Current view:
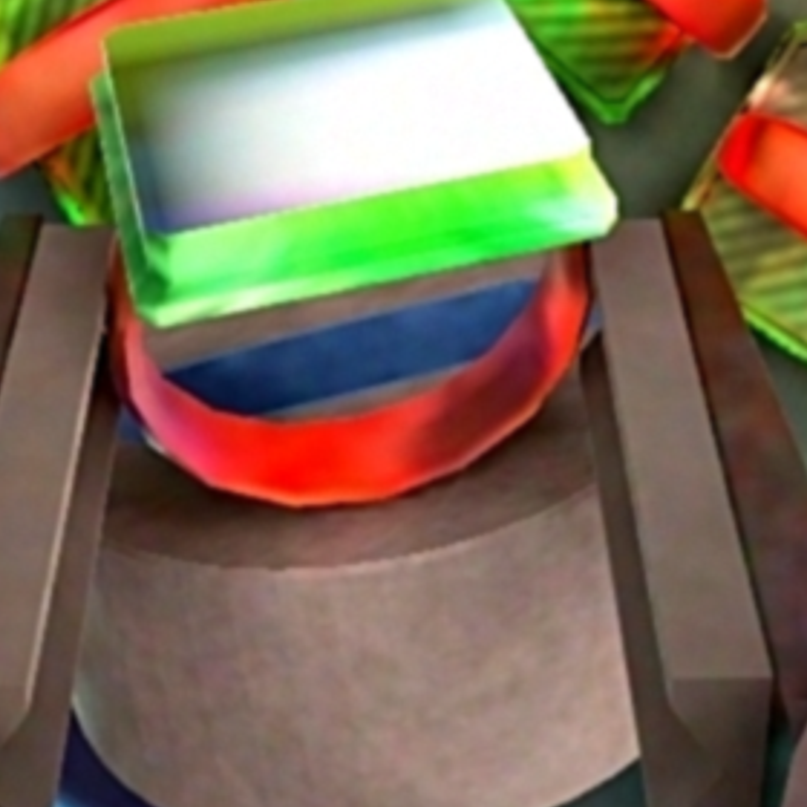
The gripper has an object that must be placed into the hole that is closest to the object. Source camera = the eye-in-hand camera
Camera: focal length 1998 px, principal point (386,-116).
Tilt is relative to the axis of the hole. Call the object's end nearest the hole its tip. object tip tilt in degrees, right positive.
-3
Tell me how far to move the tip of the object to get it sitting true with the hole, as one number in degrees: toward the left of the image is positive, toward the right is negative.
-3°
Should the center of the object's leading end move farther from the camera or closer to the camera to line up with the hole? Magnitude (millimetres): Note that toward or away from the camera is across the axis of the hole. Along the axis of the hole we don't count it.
Farther, 25.8 mm
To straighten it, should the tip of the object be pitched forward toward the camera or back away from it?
The tip should be pitched forward toward the camera.
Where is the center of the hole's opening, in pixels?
(358,354)
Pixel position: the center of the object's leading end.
(369,469)
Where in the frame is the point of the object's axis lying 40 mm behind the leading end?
(337,153)
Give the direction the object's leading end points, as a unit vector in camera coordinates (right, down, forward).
[0.07, 0.90, 0.44]
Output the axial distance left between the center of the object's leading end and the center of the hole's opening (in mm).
1.1 mm
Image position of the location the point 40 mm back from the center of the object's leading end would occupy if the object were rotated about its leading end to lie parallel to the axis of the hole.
(311,126)
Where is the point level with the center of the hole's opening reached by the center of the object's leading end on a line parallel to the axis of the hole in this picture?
(370,478)
